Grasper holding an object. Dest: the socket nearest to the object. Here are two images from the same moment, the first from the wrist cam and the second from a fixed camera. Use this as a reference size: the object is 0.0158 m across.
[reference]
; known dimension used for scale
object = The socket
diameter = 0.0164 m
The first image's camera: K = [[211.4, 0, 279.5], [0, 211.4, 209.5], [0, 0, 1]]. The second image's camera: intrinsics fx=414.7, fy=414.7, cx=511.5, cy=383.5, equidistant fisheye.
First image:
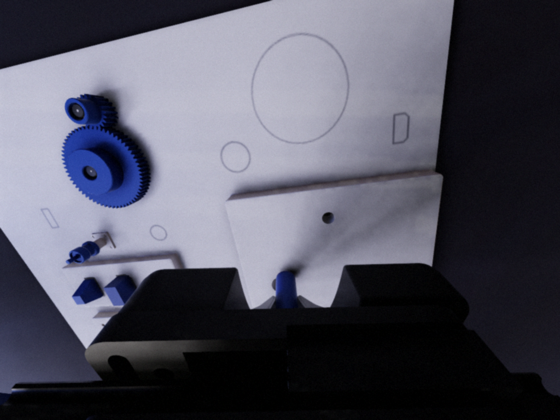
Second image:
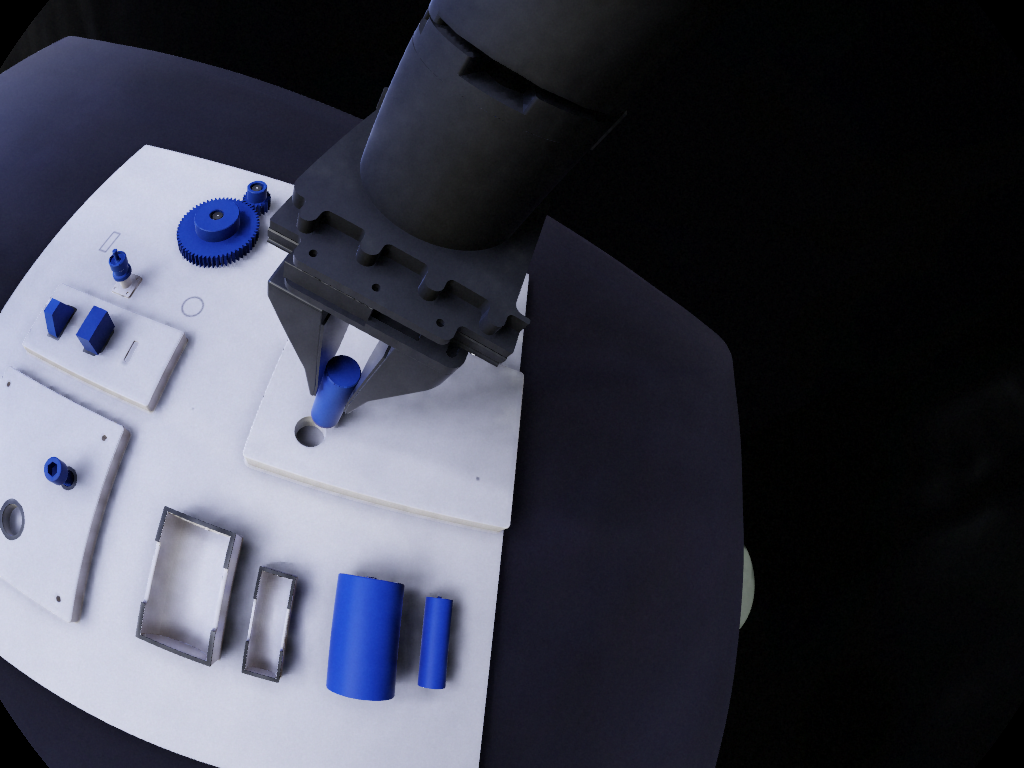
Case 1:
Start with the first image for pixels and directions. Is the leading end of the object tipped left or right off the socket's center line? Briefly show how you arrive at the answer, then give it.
Leading end at [285, 278]
30 mm back along its center line: [286, 306]
If it were straight, that would be at [282, 307]
The difference has a component of 3.7 px right
At about 1.46 px/mm, that's 3.7 / 1.46 = 2.5 mm
Its rear end leans asin(2.5 / 30) = 5° that way, so its leading end points left
Answer: left
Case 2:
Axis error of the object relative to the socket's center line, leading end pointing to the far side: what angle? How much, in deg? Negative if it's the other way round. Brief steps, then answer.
If it were straight, the object would be seen about 40° from end-on
It's seen about 37° from end-on
Its rear end leans 40 - 37 = 3° to the near side, so its leading end points to the far side
Answer: 3
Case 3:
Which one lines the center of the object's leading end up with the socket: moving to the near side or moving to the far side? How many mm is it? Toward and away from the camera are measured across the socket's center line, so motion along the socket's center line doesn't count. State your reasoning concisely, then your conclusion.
The first image: leading end at [285, 278], socket at [281, 285]
The second image: leading end at [325, 414], socket at [310, 431]
Let g be the gap along the axis, d the offset away from the first image's camera, and s the offset to the right in the first image
s ≈ 2.8 mm
In the first image it looks -5.6 mm out along the axis: 0.67 g + 0.74 d - 0.01 s = -5.6
In the second image it looks 9.4 mm out along the axis: 0.34 g - 0.83 d - 0.44 s = 9.4
Solving: g = 4.0 mm, d = -11.2 mm
Answer: far side, 11.2 mm
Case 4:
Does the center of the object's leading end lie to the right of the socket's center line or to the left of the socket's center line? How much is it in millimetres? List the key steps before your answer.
Leading end at [285, 278], socket at [281, 285]
Gap along the axis ≈ 4.0 mm
Pushed straight in, it lands at [285, 275]
Its miss has a component of 3.3 px right
Scale that way ≈ 1.18 px/mm
Offset = 3.3 / 1.18 = 2.8 mm
Answer: right, 2.8 mm
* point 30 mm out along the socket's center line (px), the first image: [278, 314]
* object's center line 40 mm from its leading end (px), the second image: [339, 380]
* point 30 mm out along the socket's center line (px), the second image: [311, 409]
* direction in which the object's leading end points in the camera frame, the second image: [-0.53, 0.44, 0.72]
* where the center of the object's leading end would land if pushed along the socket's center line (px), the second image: [324, 417]
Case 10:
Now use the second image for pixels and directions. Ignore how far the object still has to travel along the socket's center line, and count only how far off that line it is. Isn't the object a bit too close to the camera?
No
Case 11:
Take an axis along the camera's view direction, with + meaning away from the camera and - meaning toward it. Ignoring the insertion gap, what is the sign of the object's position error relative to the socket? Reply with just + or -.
+
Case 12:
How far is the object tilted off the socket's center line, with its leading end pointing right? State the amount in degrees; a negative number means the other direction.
-6
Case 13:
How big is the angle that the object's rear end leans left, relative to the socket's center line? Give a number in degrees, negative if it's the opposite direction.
-6
